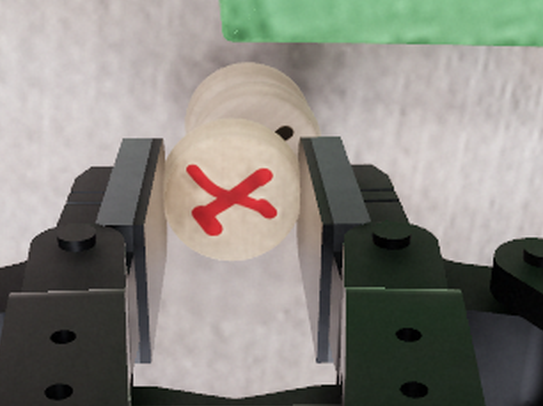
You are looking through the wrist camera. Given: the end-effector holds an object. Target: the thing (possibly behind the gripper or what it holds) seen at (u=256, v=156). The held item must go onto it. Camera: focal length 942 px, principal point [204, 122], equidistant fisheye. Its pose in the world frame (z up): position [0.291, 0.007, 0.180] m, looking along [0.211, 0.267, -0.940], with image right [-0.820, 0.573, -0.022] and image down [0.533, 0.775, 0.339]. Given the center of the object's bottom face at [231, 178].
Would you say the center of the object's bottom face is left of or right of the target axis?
left
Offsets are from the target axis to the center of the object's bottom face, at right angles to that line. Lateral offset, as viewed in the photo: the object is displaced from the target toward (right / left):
Left
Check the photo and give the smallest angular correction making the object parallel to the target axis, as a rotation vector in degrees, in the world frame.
[-1, 0, 0]
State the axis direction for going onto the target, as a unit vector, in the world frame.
[0.00, 0.00, -1.00]
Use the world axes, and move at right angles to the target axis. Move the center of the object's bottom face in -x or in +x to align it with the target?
-x
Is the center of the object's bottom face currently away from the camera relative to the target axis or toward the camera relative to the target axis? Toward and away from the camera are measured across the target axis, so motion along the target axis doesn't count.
away
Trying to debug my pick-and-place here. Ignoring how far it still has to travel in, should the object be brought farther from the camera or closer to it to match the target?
Closer
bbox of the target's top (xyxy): [192, 95, 320, 215]
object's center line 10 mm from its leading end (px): [232, 201]
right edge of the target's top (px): [320, 153]
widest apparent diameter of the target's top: 128 px
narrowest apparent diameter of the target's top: 118 px
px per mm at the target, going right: 5.5
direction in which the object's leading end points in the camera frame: [0.02, -0.33, 0.94]
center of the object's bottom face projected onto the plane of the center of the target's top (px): [231, 165]
